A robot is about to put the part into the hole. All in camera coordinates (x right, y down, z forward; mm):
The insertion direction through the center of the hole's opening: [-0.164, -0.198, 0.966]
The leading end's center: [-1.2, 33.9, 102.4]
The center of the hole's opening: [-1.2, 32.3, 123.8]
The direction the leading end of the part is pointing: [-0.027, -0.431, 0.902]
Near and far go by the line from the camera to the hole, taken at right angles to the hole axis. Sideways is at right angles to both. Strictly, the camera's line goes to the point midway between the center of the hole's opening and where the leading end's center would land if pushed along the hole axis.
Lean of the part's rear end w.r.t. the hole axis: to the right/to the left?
Left

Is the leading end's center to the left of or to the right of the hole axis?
Left

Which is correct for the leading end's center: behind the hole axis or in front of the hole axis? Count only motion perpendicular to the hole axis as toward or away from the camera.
In front

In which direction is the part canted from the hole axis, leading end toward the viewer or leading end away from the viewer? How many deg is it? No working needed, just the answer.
Toward, 11°
